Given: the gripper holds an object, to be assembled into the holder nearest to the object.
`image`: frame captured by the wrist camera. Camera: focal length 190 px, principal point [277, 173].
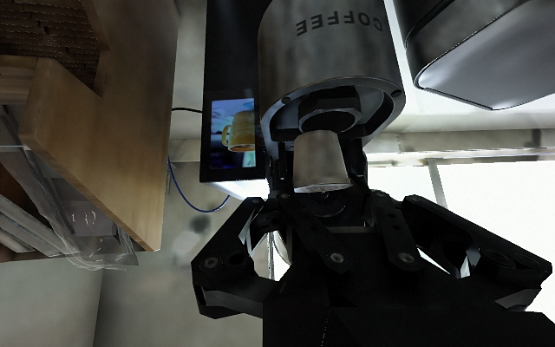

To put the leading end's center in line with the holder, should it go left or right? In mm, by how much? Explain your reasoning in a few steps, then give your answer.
Leading end at [315, 138], holder at [327, 124]
Gap along the axis ≈ 12.7 mm
Pushed straight in, it lands at [313, 124]
Its miss has a component of 13.6 px left
Scale that way ≈ 1.17 px/mm
Offset = 13.6 / 1.17 = 11.6 mm
So: right, 11.6 mm

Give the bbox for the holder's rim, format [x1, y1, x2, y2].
[301, 110, 355, 135]

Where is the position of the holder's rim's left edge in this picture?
[301, 128]

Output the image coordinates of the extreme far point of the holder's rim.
[327, 134]

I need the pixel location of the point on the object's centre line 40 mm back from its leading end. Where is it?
[320, 183]

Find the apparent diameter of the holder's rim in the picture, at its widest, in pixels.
54 px

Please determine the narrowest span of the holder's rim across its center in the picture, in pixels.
23 px

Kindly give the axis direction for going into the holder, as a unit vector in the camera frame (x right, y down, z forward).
[-0.06, -0.97, 0.23]

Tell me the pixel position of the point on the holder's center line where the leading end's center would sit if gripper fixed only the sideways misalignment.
[329, 137]

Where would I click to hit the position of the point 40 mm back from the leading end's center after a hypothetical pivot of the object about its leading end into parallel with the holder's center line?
[320, 183]
